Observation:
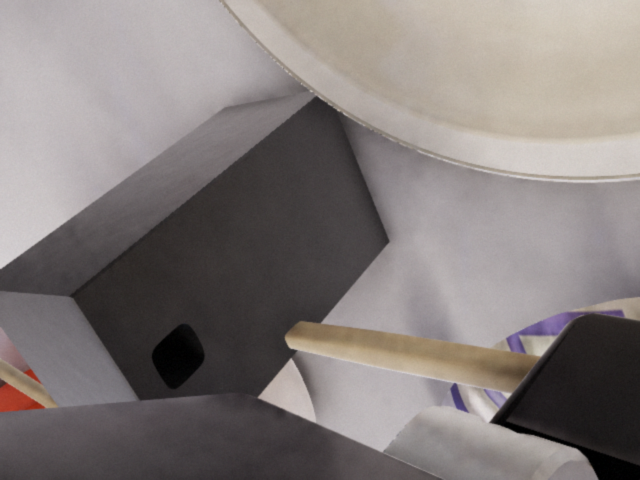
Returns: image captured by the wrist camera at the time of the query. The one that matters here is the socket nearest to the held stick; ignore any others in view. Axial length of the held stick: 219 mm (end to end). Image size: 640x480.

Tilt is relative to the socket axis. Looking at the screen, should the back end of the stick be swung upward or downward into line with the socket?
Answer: upward
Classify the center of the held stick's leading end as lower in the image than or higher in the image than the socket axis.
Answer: higher
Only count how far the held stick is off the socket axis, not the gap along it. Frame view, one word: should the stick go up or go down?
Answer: down
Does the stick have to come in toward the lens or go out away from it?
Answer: in
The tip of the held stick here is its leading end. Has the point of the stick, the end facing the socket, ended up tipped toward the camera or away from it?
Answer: Away from it
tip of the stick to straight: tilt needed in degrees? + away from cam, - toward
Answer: -6°
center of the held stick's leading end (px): [294, 334]
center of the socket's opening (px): [179, 356]
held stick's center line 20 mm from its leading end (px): [374, 348]
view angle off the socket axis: 39 deg
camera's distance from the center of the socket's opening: 13.8 cm
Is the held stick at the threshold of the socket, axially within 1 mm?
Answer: no
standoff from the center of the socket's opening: 16 mm
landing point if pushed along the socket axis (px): [234, 328]
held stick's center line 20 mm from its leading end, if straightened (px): [382, 343]
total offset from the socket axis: 14 mm
